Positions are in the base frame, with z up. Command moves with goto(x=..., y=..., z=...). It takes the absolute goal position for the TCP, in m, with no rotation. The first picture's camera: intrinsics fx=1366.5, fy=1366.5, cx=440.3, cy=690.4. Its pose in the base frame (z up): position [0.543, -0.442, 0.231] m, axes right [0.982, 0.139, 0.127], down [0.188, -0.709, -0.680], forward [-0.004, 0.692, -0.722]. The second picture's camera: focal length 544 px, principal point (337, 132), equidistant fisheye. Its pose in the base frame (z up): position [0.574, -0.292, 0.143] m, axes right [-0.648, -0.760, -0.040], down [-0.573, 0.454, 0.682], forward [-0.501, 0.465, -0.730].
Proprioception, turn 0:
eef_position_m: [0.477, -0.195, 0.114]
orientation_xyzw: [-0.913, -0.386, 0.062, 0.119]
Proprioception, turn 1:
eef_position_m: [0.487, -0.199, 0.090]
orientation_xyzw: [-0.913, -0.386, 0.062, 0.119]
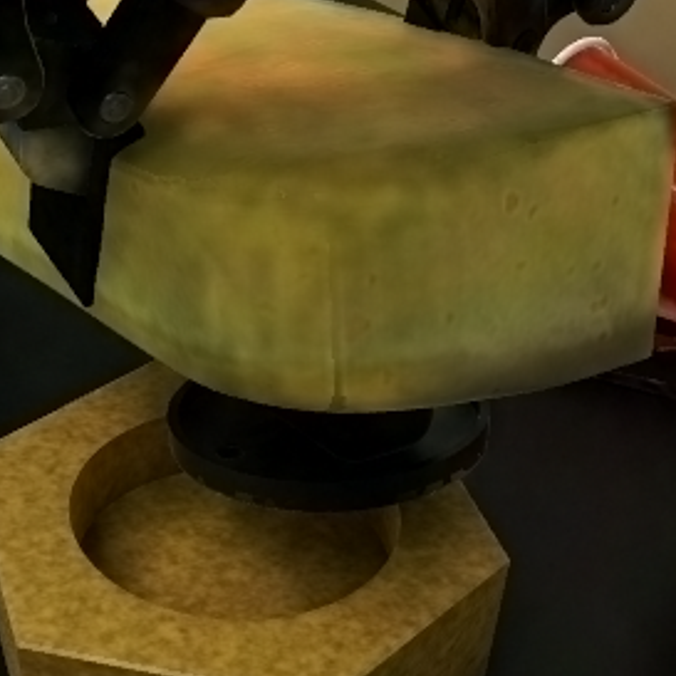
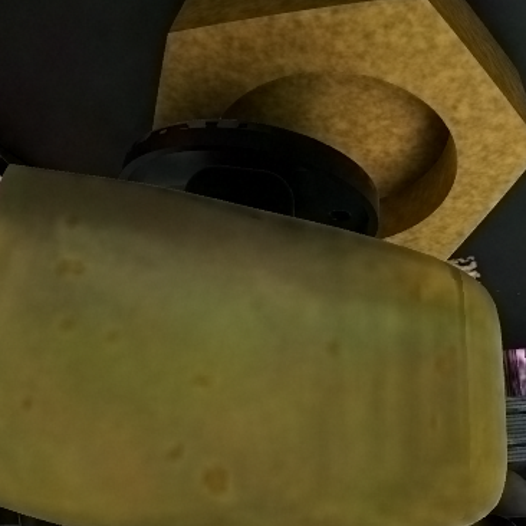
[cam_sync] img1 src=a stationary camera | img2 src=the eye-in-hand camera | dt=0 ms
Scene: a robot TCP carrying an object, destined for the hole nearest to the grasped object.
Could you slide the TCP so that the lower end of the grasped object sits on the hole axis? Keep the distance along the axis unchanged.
goto(x=0.470, y=-0.213, z=0.090)
